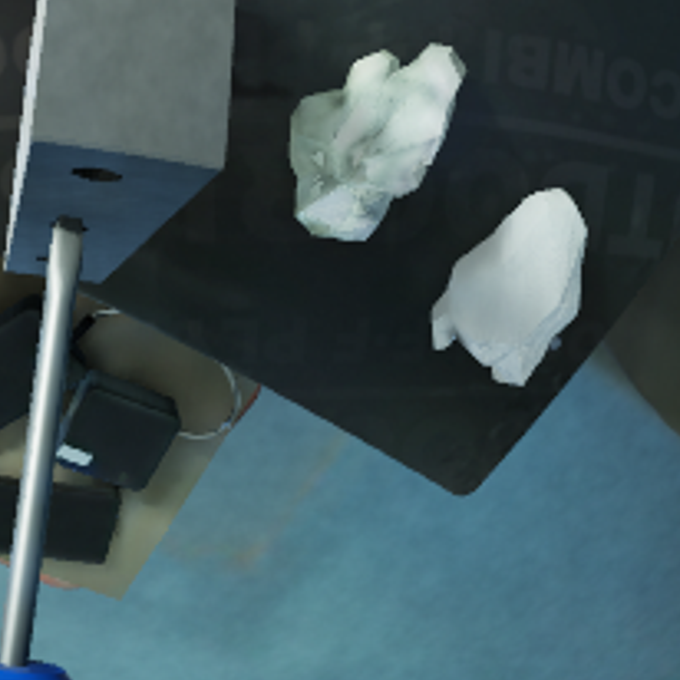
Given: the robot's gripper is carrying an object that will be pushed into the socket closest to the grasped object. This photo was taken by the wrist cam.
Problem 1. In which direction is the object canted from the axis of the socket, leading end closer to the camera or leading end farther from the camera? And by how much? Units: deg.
farther, 10 degrees
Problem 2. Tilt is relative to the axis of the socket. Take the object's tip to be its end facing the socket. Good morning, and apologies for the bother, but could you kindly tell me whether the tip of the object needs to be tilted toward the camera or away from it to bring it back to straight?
Toward
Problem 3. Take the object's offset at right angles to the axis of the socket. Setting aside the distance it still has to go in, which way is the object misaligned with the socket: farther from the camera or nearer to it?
Nearer
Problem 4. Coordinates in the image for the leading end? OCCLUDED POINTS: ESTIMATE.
[70, 217]
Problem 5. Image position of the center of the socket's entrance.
[68, 226]
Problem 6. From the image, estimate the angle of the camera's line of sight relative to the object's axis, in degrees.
67 degrees
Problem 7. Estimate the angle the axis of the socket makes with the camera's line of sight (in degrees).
77 degrees
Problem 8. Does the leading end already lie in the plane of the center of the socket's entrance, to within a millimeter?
yes
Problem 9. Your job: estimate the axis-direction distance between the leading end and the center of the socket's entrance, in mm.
0.7 mm
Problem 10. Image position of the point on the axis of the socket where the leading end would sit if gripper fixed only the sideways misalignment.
[68, 231]
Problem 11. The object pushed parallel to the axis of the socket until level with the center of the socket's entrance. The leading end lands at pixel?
[71, 212]
